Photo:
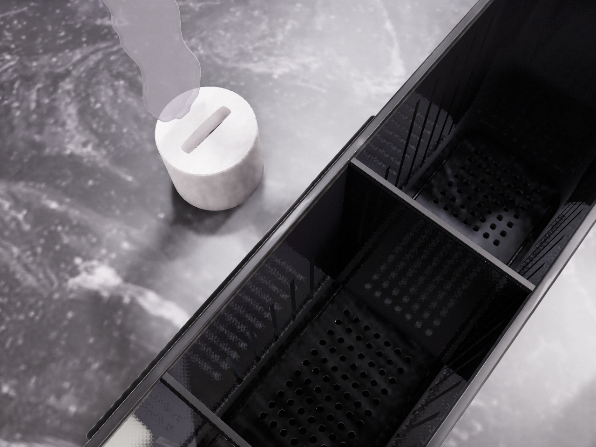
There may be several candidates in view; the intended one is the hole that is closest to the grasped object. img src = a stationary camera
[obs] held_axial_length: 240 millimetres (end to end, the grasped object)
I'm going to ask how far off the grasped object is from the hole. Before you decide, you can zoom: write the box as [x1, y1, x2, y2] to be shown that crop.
[60, 0, 300, 240]
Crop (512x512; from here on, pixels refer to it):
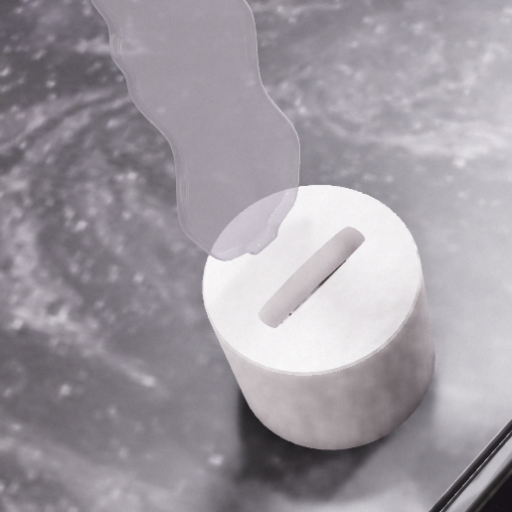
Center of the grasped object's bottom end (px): (263, 246)
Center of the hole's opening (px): (311, 275)
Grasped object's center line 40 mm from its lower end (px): (201, 84)
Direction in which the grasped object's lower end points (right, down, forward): [0.12, 0.54, 0.83]
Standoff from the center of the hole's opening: 0.0012 m
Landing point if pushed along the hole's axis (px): (264, 250)
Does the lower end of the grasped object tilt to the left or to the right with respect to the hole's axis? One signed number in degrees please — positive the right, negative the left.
1.5
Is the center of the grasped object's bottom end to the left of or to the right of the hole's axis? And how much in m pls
Left, 0.0068 m
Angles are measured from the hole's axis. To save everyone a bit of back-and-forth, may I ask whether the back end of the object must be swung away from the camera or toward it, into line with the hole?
Toward
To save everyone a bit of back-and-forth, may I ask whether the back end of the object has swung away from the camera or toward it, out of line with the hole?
Away
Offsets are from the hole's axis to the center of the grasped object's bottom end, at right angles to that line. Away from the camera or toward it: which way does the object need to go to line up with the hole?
toward
